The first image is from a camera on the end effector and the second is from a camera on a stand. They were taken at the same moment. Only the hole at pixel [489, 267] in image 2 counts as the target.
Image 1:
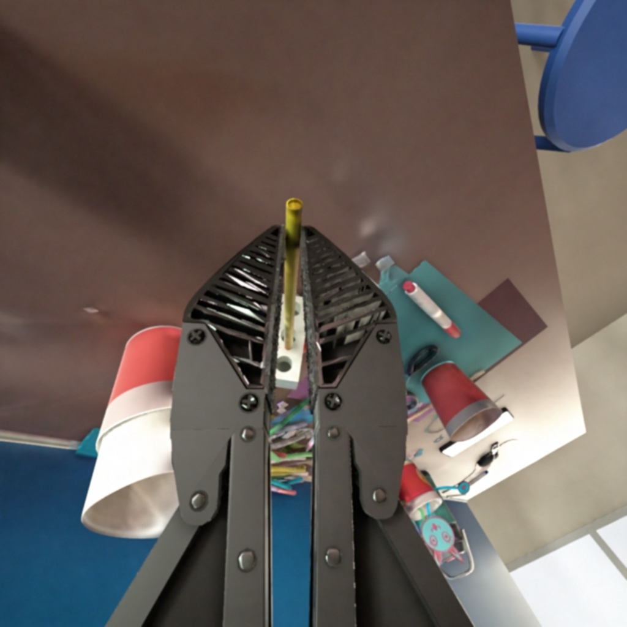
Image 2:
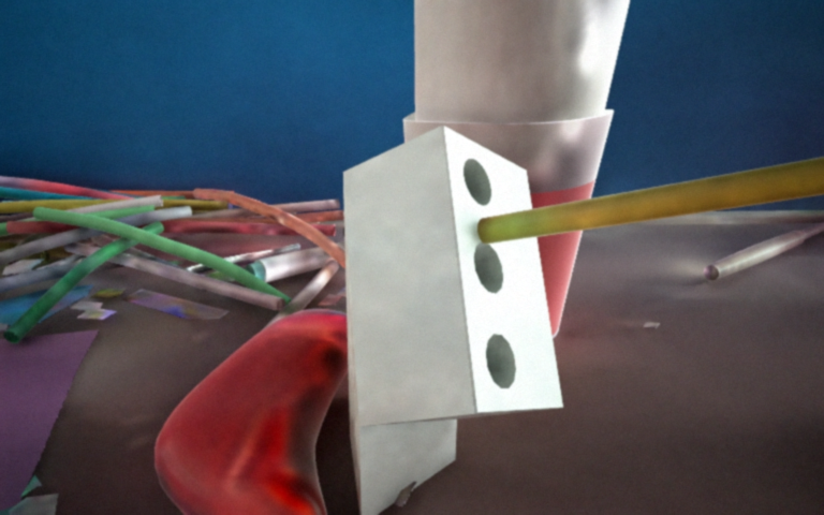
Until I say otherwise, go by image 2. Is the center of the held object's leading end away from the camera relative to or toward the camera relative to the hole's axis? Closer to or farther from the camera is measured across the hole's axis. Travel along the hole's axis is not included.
Away
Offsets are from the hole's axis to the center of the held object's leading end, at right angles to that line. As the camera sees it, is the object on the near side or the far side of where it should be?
the far side
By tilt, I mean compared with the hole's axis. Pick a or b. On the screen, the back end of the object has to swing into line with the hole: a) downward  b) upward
b
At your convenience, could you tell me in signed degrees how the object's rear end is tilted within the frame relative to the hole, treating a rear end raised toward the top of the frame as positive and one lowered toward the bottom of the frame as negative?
-7°
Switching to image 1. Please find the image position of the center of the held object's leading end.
(288, 346)
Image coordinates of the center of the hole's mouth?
(288, 335)
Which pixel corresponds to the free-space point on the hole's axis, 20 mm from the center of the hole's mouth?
(289, 325)
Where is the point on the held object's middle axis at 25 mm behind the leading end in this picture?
(289, 330)
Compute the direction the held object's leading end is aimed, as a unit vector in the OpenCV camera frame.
[-0.08, 0.49, 0.87]
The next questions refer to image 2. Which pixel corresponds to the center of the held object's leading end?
(484, 231)
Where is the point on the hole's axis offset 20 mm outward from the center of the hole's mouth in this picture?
(572, 244)
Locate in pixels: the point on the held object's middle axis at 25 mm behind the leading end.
(593, 213)
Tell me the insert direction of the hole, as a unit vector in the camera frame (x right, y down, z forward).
[-0.77, 0.25, 0.59]
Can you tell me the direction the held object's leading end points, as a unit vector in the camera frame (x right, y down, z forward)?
[-0.79, 0.12, 0.60]
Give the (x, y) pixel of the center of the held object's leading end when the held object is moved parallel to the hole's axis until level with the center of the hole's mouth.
(481, 231)
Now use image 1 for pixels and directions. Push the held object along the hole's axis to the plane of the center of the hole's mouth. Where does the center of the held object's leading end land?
(288, 346)
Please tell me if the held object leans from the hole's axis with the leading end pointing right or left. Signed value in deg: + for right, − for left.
1
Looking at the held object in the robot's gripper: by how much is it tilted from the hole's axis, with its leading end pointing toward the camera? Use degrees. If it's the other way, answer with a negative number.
7
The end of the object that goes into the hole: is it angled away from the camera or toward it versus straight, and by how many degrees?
Toward the camera, 7°
